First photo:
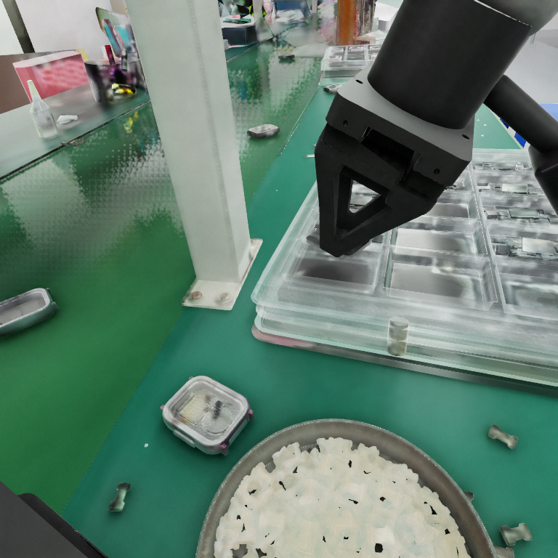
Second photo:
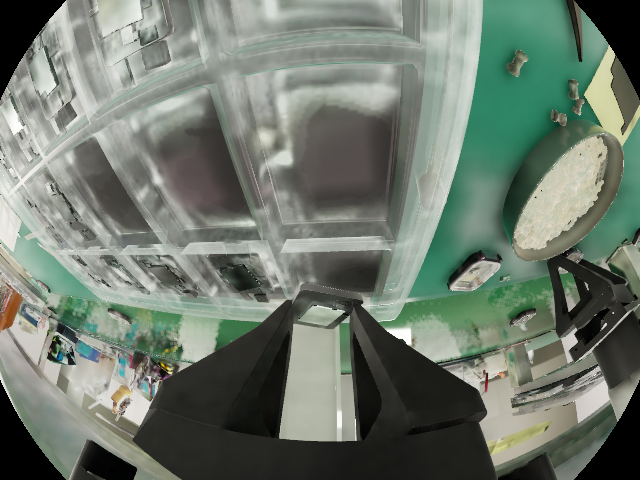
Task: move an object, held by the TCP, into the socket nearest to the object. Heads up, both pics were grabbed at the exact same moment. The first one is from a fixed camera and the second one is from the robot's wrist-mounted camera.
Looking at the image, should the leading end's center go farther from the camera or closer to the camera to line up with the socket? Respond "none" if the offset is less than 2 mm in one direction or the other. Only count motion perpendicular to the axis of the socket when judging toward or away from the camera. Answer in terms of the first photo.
Closer
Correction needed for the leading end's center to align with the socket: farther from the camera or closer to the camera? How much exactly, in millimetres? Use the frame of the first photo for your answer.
8.4 mm closer
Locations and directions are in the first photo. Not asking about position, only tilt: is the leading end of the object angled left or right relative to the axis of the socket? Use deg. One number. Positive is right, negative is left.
-1.0
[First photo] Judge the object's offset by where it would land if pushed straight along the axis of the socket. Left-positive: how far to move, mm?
3.1 mm
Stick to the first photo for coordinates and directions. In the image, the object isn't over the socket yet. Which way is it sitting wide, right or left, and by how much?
Right, 3.1 mm
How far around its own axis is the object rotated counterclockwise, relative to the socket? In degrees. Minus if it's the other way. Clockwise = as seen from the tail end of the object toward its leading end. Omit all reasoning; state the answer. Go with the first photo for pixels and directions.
-24.0
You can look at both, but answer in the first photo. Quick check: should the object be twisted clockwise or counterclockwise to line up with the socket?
counterclockwise
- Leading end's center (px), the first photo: (338, 242)
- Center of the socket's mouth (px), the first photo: (333, 259)
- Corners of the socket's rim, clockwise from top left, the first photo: (298, 238), (383, 247), (375, 285), (280, 272)
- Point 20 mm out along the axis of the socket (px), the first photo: (333, 235)
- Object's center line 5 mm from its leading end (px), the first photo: (338, 236)
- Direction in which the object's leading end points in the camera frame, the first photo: [0.05, 0.79, 0.61]
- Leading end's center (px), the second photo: (320, 306)
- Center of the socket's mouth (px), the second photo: (338, 290)
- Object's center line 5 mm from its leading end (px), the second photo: (319, 316)
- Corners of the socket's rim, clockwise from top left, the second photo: (280, 253), (392, 250), (375, 314), (302, 315)
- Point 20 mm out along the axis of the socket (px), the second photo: (338, 328)
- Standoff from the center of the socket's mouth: 9.5 mm
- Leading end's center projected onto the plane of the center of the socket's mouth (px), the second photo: (320, 289)
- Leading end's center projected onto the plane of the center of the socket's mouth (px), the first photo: (337, 253)
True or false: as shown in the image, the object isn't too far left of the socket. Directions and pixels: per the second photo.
False
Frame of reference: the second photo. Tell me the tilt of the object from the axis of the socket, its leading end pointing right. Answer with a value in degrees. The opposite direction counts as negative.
0.3
